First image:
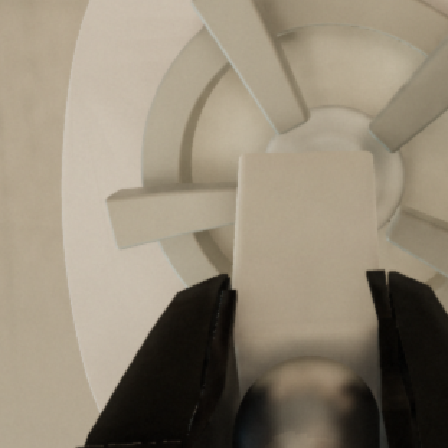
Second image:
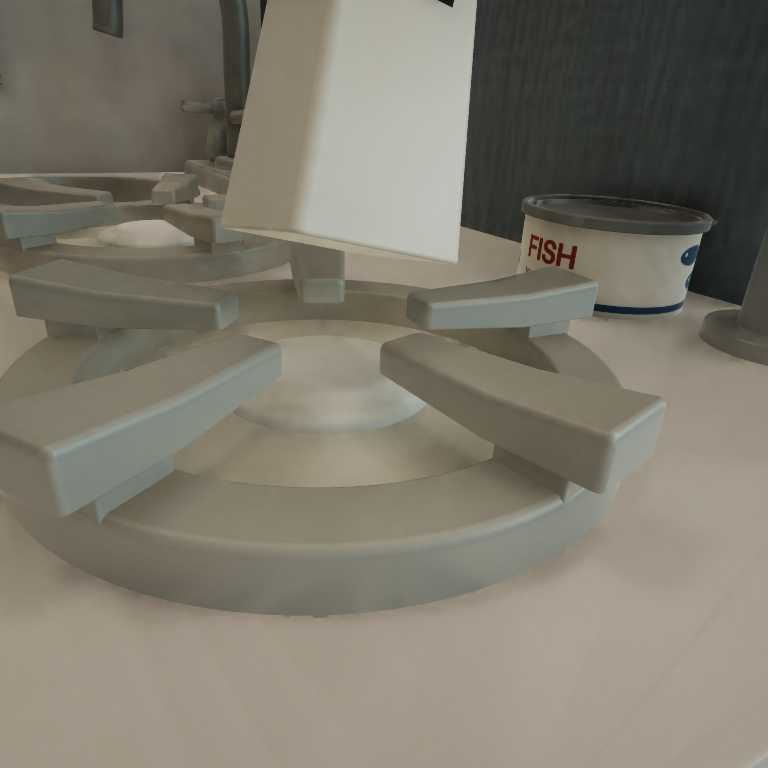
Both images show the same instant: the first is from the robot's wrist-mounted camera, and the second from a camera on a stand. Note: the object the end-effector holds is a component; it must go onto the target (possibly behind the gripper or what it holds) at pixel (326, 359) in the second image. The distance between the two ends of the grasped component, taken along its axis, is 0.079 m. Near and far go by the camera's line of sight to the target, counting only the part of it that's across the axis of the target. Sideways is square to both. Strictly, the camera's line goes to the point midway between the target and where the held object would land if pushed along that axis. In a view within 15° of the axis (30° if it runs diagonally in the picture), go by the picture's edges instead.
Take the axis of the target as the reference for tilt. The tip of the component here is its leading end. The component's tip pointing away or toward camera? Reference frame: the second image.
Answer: toward
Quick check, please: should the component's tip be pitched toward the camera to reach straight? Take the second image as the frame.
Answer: No
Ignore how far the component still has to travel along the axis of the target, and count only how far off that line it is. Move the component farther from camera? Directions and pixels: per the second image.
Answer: Yes
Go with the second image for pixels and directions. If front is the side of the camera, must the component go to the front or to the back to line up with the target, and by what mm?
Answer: To the back, 3.8 mm.
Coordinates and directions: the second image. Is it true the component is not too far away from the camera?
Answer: Yes
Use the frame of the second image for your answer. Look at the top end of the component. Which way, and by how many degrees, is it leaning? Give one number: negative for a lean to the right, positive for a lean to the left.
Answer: -7.8°
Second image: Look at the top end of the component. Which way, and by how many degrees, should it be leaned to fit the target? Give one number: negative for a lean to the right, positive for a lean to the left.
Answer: +7.8°
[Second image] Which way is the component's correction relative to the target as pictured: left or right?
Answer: Left
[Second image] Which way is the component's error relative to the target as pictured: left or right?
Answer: Right
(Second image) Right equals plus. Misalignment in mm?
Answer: 1.7 mm
